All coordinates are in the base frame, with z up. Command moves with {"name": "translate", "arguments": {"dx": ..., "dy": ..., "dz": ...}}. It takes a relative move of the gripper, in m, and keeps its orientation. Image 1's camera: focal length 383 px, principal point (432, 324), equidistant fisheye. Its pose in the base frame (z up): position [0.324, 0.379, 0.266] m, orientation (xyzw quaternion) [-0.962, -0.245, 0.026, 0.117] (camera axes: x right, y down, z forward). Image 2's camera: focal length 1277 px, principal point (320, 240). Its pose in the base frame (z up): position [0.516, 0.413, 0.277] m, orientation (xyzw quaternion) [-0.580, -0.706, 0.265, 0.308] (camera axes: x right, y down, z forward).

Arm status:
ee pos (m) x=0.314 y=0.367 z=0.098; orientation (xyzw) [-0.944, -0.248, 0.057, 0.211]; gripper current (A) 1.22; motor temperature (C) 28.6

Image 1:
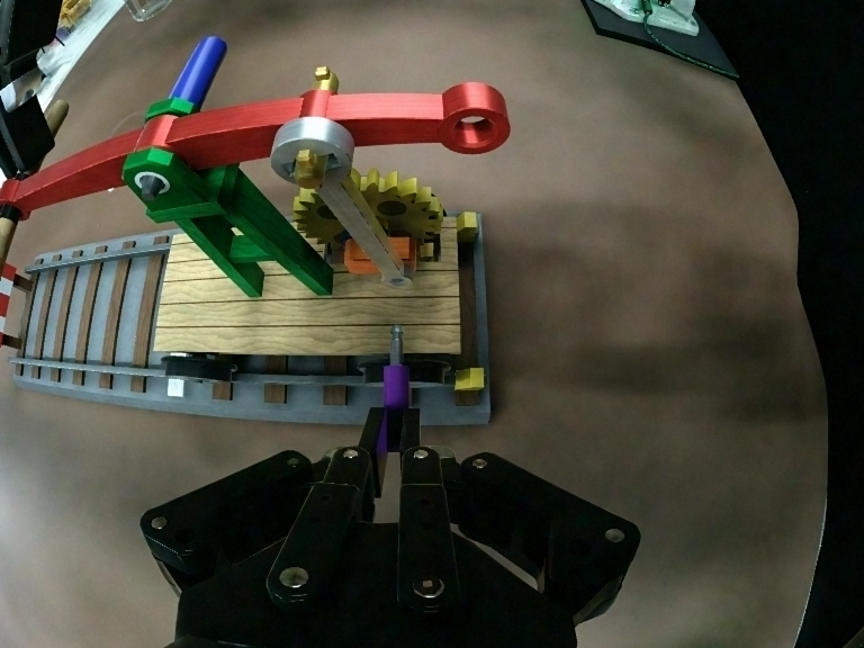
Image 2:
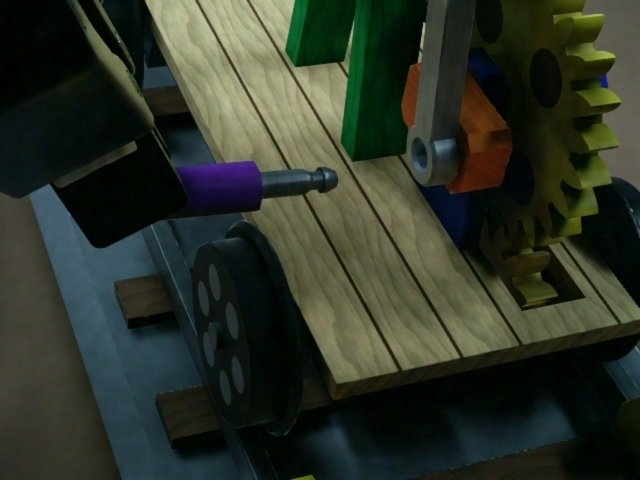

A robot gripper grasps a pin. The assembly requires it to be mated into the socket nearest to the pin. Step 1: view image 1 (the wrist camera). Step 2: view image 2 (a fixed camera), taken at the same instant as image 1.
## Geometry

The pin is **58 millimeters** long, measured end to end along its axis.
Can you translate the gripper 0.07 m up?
{"name": "translate", "arguments": {"dx": 0.000, "dy": 0.000, "dz": 0.070}}
